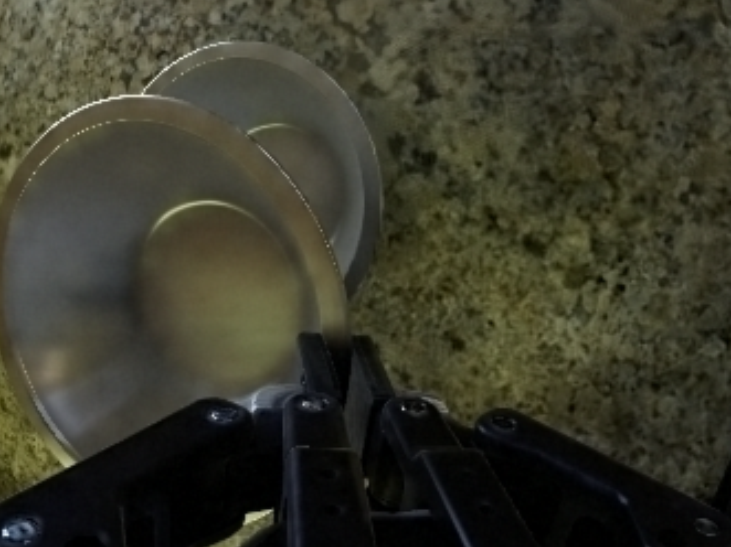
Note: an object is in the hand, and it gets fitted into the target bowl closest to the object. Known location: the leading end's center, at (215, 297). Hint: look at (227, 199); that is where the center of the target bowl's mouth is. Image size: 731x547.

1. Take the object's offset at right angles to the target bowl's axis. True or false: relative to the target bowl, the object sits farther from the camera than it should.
False
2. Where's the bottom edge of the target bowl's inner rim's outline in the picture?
(254, 339)
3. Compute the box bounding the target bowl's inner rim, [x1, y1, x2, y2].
[120, 57, 364, 338]
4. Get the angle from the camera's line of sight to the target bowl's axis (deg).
32
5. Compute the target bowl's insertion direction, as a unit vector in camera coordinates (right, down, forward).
[0.51, -0.15, 0.85]
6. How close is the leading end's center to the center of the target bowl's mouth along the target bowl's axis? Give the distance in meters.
0.047 m
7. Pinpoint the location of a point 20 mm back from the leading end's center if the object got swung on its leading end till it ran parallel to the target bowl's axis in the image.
(183, 307)
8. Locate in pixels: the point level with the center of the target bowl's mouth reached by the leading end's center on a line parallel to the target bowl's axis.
(274, 278)
